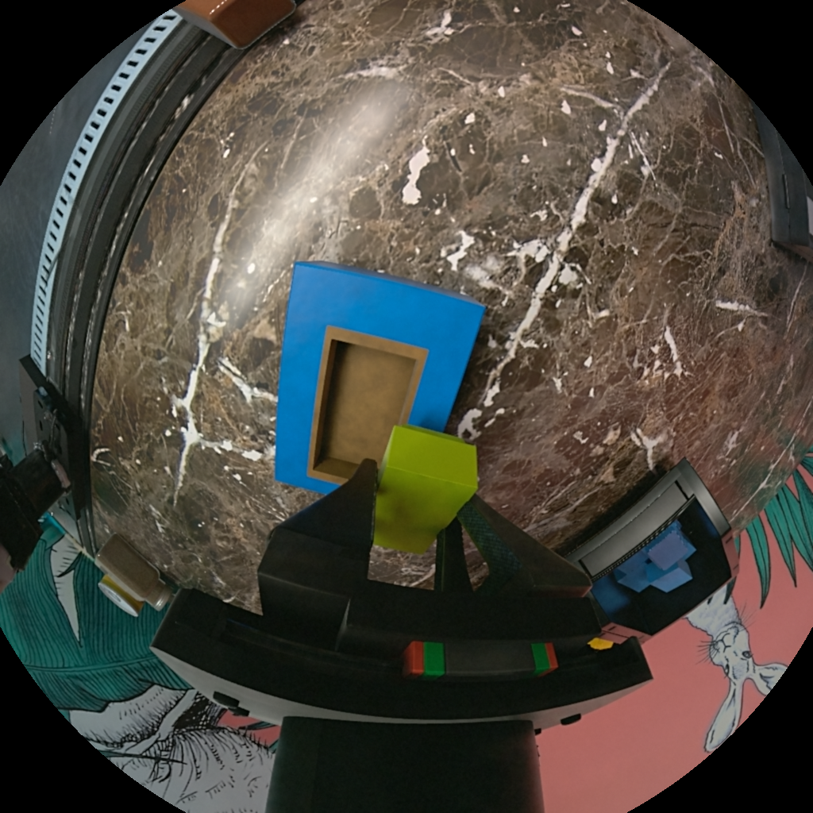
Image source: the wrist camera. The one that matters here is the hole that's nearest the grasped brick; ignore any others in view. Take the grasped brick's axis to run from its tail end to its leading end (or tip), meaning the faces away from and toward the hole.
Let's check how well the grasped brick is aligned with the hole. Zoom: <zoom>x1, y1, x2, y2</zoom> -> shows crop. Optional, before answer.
<zoom>230, 310, 550, 630</zoom>
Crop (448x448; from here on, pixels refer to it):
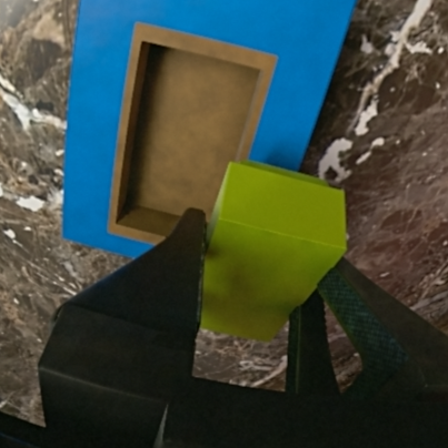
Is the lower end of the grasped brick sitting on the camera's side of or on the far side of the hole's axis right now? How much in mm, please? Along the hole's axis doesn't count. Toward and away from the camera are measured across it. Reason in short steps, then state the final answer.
Leading end at [257, 229], hole at [180, 156]
Gap along the axis ≈ 10.4 mm
Pushed straight in, it lands at [258, 210]
Its miss has a component of 40.9 px away from the camera
Scale that way ≈ 2.59 px/mm
Offset = 40.9 / 2.59 = 15.8 mm
Answer: 15.8 mm to the far side
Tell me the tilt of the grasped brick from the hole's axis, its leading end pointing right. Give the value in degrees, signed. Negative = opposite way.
2
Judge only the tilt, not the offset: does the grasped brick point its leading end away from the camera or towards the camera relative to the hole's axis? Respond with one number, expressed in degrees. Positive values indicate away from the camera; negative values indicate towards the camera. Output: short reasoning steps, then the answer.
Leading end at [257, 229]
20 mm back along its center line: [250, 283]
If it were straight, that would be at [256, 273]
The difference has a component of 13.4 px away from the camera
At about 2.5 px/mm, that's 13.4 / 2.5 = 5.4 mm
Its tail end leans asin(5.4 / 20) = 16° that way, so its leading end points towards the camera
Answer: -16
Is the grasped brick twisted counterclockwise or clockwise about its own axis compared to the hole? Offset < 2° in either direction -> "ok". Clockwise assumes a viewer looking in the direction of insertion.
ok
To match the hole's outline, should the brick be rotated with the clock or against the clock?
against
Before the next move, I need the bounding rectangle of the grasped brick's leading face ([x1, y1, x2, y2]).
[200, 156, 332, 281]
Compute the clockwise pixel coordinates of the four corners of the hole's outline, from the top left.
[141, 40], [264, 70], [213, 248], [115, 224]
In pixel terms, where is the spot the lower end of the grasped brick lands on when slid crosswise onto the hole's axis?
[174, 173]
